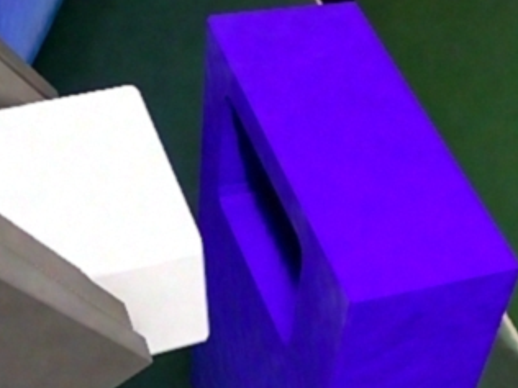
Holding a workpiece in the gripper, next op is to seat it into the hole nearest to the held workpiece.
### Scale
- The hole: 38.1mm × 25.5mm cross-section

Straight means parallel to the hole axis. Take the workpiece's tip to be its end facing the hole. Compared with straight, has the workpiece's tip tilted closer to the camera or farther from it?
Closer to the camera.

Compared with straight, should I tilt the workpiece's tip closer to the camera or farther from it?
Farther from the camera.

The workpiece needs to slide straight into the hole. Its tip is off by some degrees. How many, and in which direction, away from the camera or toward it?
4 degrees, toward the camera.

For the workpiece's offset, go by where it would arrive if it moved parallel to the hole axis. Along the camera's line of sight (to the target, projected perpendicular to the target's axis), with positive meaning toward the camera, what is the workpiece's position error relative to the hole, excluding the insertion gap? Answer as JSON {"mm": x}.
{"mm": 2.5}

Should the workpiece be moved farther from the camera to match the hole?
Yes

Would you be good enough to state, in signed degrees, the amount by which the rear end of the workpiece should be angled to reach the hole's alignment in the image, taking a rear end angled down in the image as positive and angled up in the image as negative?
-3°

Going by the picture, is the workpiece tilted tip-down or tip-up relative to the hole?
tip-up

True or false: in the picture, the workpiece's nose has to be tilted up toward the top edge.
False

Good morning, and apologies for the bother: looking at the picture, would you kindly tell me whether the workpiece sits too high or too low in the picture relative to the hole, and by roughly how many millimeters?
Too high, by 3.7 mm

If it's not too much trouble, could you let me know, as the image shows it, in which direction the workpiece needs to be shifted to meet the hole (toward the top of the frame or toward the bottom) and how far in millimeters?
Toward the bottom of the frame, 3.7 mm

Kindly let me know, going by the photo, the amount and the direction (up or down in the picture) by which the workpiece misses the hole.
Up, 3.7 mm
